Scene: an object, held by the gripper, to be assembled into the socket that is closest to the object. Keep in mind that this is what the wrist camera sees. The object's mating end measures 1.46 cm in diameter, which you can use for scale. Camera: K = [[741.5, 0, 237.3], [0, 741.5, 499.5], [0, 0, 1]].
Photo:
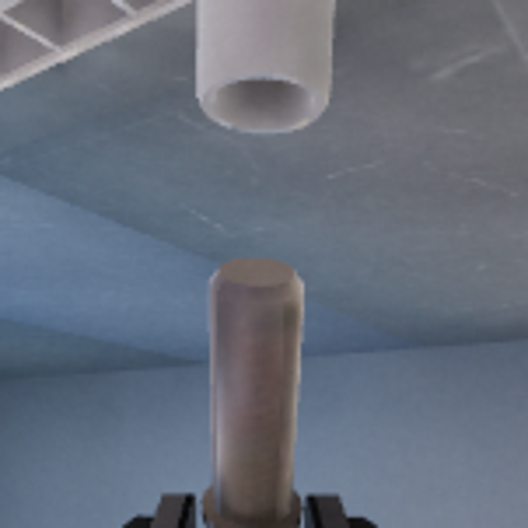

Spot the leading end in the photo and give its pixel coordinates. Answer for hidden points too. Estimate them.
(256, 271)
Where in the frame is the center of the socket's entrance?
(263, 105)
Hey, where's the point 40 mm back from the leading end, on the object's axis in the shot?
(249, 482)
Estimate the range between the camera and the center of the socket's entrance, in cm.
12.8 cm
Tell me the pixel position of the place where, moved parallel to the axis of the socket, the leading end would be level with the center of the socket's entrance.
(261, 96)
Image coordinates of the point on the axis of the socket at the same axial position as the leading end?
(258, 276)
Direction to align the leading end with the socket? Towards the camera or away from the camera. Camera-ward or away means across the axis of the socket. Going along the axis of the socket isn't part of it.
Away
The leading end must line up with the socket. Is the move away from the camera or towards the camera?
Away
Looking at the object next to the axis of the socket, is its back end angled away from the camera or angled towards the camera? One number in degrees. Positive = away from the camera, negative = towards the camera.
37
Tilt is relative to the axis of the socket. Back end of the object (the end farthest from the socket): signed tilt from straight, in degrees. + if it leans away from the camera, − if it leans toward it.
37°
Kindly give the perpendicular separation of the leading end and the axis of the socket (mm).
3 mm
